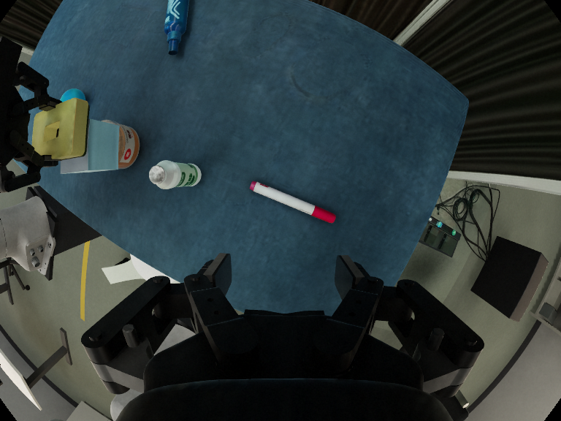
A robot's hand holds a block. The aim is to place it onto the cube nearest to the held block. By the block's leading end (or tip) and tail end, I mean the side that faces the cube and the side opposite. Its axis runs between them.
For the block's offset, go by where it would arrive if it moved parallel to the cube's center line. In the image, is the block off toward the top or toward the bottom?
Top
